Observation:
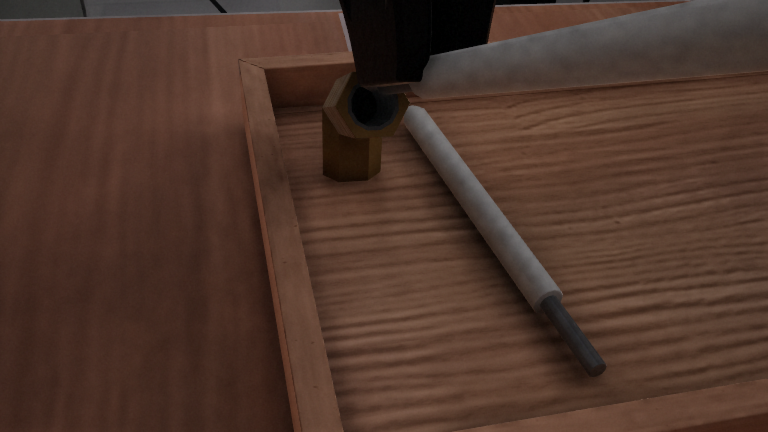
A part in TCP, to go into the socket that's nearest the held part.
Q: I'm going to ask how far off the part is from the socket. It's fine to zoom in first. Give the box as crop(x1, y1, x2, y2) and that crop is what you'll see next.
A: crop(310, 0, 460, 150)
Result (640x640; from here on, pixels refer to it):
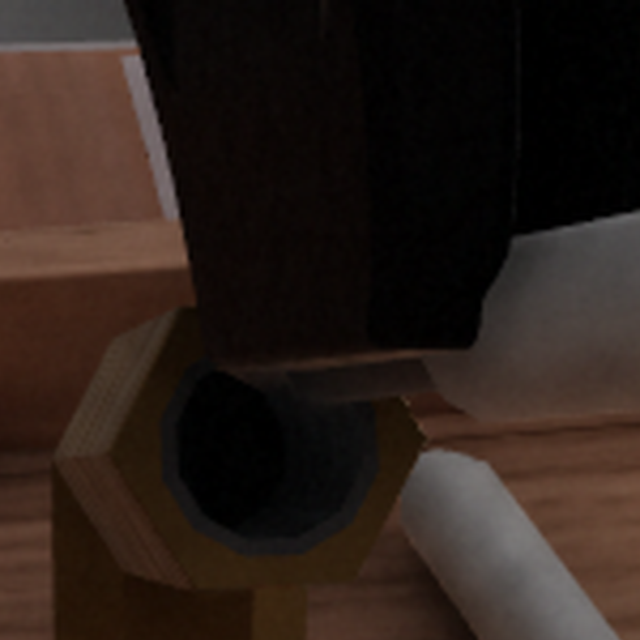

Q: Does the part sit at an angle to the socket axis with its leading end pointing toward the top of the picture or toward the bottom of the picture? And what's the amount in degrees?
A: down, 0.9 degrees

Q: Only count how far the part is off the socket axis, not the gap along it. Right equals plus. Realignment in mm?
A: -2.5 mm

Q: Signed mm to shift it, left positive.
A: 2.5 mm

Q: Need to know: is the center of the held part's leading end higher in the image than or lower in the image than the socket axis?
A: higher

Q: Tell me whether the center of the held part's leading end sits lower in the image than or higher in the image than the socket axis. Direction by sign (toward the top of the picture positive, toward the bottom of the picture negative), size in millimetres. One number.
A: 4.5

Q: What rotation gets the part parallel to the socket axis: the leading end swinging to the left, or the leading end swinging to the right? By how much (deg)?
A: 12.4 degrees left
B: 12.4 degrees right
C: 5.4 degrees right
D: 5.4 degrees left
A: B

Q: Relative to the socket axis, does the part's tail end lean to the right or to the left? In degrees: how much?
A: right, 12.4 degrees

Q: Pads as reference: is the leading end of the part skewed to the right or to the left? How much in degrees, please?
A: right, 1.8 degrees

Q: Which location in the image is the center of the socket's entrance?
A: (269, 445)

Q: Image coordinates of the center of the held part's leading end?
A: (324, 358)

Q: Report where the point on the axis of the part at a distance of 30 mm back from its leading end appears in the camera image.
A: (572, 323)

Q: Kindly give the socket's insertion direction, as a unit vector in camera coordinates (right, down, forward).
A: [-0.15, -0.13, 0.98]

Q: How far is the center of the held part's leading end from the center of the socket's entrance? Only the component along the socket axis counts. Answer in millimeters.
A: Unclear from nearly end-on: roughly 0 to 13 mm. A look from the side would help.

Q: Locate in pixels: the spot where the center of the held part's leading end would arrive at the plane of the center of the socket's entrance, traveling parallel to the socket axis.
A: (315, 360)
